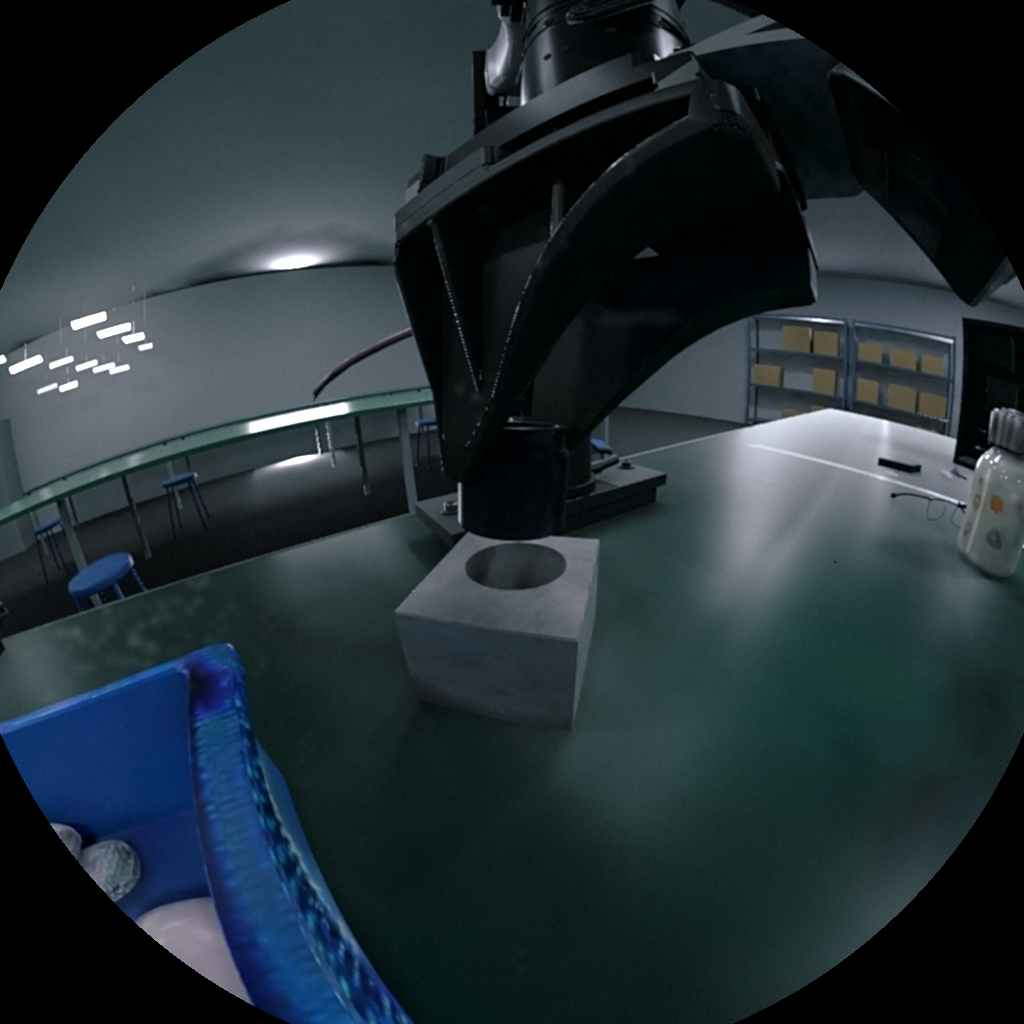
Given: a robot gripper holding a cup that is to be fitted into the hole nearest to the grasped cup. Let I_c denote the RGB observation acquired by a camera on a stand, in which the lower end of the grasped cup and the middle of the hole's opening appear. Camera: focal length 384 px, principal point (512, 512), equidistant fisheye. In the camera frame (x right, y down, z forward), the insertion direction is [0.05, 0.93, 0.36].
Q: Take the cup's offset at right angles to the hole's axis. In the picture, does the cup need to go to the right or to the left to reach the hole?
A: It needs to go to the right.

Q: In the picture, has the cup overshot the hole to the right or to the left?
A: It has overshot to the left.

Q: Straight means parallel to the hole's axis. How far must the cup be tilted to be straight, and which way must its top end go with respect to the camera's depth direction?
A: 3 degrees, top end toward the camera

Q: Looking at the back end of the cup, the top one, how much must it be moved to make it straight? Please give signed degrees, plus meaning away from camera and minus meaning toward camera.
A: -3°

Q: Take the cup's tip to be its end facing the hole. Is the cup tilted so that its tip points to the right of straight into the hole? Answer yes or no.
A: no

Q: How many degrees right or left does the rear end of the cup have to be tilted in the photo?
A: 4° left.

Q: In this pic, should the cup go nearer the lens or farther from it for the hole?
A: Farther

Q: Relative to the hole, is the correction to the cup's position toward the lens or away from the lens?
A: Away from the lens
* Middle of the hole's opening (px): (515, 563)
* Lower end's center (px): (511, 523)
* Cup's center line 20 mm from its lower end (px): (512, 469)
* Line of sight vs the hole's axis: 61 degrees
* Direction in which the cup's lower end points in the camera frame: [-0.02, 0.95, 0.30]
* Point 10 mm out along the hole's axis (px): (514, 541)
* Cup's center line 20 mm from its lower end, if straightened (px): (508, 470)
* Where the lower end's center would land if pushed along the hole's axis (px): (514, 570)
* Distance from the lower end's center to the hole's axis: 5.2 mm
